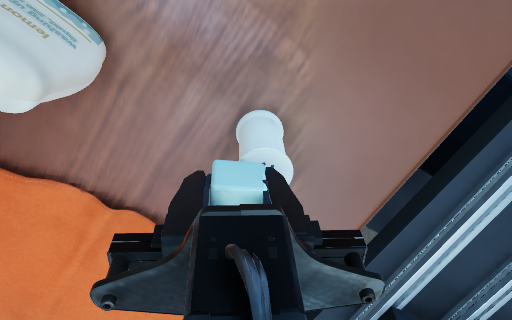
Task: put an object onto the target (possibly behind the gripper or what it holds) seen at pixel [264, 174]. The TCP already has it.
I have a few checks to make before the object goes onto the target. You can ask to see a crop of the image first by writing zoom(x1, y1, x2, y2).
zoom(140, 110, 320, 290)
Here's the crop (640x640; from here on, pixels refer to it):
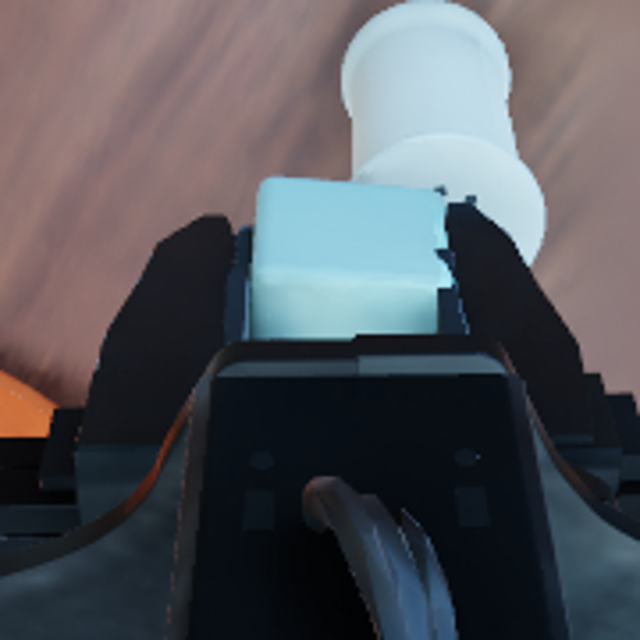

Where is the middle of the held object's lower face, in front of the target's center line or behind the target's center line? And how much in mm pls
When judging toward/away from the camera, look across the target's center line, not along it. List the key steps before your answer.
Leading end at (344, 255), target at (442, 228)
Gap along the axis ≈ 6.7 mm
Pushed straight on, it lands at (344, 229)
Its miss has a component of 4.0 px toward the viewer
Scale that way ≈ 6.0 px/mm
Offset = 4.0 / 6.0 = 0.7 mm
Answer: 0.7 mm in front

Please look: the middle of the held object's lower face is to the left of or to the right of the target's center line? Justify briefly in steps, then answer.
Leading end at (344, 255), target at (442, 228)
Gap along the axis ≈ 6.7 mm
Pushed straight on, it lands at (344, 229)
Its miss has a component of 97.9 px to the left
Scale that way ≈ 7.07 px/mm
Offset = 97.9 / 7.07 = 13.8 mm
Answer: left

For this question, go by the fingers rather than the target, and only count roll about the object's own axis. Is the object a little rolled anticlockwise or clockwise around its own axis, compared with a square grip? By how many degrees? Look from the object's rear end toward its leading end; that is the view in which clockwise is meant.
5° clockwise

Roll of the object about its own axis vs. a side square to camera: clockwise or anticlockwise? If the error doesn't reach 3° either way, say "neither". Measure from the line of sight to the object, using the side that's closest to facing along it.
clockwise

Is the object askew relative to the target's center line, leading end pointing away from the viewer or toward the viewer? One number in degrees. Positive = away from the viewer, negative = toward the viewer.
1

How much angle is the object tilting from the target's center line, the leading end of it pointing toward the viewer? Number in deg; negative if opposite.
-1
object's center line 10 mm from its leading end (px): (345, 296)
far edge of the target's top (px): (445, 314)
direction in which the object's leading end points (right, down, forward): [-0.06, -0.49, 0.87]
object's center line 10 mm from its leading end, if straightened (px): (344, 297)
